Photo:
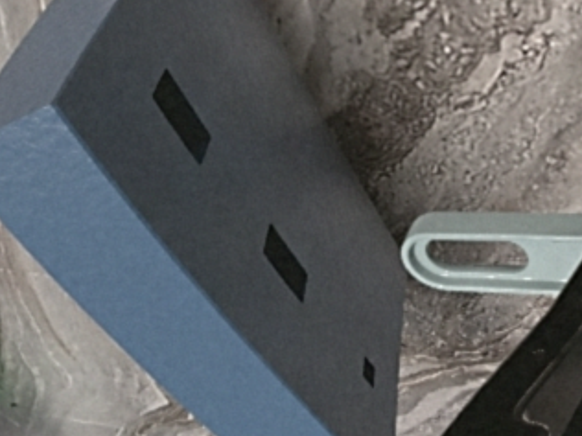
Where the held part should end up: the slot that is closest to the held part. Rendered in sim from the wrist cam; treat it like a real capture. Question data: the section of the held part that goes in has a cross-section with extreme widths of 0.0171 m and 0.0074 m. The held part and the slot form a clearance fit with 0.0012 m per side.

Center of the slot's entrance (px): (286, 264)
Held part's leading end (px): (408, 251)
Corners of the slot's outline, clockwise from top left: (270, 221), (308, 274), (302, 305), (262, 252)
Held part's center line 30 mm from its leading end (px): (538, 255)
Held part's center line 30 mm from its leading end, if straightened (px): (540, 219)
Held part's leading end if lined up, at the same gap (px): (409, 232)
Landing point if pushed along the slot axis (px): (282, 282)
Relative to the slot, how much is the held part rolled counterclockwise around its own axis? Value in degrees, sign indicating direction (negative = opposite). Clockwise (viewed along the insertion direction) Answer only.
-5
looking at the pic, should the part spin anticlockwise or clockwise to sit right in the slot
anticlockwise
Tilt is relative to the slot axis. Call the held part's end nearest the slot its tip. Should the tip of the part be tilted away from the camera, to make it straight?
No
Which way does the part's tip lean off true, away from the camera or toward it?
Away
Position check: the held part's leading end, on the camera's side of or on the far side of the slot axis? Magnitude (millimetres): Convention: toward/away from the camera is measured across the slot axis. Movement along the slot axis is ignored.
Camera's side, 4.0 mm
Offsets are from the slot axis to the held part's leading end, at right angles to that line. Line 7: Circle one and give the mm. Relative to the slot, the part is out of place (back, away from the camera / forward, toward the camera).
Forward, toward the camera, 4.0 mm
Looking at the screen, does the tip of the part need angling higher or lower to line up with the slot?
Lower
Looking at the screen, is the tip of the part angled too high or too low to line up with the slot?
Too high
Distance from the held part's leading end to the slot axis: 5.5 mm
